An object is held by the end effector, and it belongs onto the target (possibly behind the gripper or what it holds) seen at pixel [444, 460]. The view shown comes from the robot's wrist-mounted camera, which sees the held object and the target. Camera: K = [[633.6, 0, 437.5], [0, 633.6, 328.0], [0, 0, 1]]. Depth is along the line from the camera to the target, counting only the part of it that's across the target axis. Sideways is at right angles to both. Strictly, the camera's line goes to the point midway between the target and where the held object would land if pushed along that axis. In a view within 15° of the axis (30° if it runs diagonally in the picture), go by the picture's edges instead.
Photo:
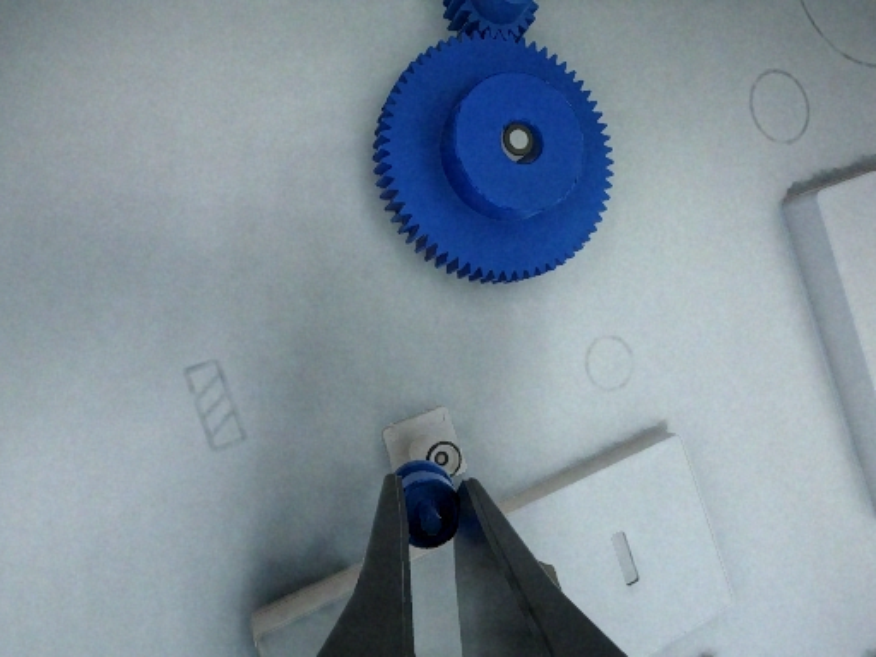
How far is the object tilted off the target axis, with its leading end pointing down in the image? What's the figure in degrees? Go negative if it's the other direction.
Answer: -8

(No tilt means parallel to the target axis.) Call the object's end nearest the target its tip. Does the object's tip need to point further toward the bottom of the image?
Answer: Yes

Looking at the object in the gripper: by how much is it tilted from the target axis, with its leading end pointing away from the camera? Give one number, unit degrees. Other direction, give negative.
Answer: +7

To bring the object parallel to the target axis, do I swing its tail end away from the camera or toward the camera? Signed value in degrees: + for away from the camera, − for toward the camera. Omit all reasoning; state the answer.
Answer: +7

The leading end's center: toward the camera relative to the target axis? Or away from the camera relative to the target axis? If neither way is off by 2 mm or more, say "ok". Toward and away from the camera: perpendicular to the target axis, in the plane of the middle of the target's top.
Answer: toward

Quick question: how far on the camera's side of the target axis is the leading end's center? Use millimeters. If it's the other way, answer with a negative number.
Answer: +2.5

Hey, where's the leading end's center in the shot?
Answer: [419, 493]

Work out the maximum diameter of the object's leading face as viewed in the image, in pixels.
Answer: 70

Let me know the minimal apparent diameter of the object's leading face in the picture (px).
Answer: 67

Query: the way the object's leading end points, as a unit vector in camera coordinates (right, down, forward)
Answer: [-0.13, 0.00, 0.99]

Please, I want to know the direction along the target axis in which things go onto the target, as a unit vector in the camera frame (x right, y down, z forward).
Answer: [-0.30, 0.05, 0.95]

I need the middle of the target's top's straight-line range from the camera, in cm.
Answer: 14.4 cm

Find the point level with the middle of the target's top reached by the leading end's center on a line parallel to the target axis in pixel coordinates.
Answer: [415, 490]
